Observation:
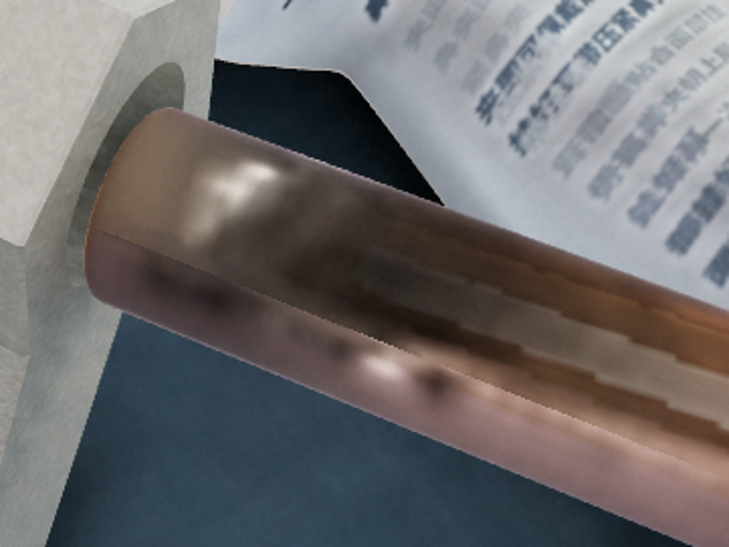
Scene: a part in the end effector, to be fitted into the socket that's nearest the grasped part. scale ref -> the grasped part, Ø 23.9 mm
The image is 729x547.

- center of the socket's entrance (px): (127, 176)
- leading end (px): (127, 201)
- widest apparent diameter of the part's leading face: 205 px
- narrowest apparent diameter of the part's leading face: 65 px
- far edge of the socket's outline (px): (156, 190)
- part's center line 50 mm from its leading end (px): (543, 362)
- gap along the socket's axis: 1.5 mm
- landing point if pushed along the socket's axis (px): (115, 196)
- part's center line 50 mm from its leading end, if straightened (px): (532, 388)

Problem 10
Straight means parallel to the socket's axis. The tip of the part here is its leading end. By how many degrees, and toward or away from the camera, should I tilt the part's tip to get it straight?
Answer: 2 degrees, toward the camera.

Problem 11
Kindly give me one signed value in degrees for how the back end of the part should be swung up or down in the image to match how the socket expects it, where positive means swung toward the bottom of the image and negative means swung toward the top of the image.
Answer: +3°

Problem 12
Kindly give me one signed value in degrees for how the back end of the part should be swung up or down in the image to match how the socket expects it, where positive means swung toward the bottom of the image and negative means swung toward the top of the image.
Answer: +3°

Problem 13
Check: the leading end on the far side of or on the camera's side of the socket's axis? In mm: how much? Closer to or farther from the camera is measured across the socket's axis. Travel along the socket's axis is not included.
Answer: camera's side, 1.0 mm

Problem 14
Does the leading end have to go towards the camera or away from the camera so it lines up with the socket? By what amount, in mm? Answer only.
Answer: away, 1.0 mm
